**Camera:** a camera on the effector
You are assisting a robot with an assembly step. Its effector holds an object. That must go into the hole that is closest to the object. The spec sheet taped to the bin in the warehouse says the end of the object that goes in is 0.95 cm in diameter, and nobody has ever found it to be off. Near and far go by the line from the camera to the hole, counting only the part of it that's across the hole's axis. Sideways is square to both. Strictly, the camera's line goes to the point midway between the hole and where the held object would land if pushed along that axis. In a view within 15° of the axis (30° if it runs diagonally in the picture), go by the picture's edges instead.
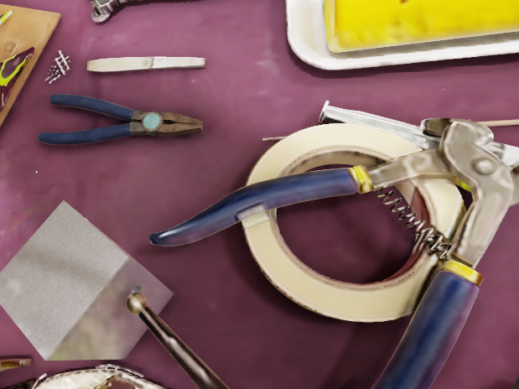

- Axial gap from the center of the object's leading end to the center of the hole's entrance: 2.3 mm
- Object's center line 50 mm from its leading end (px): (213, 384)
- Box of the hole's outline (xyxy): [126, 283, 142, 302]
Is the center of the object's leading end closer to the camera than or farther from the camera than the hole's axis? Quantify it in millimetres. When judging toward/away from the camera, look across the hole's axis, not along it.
Closer, 10.1 mm
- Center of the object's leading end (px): (130, 296)
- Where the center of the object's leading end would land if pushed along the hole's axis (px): (126, 292)
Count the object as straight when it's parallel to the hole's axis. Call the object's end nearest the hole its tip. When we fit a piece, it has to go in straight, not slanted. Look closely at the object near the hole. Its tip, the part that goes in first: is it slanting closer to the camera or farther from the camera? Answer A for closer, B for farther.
B
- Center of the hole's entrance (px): (134, 293)
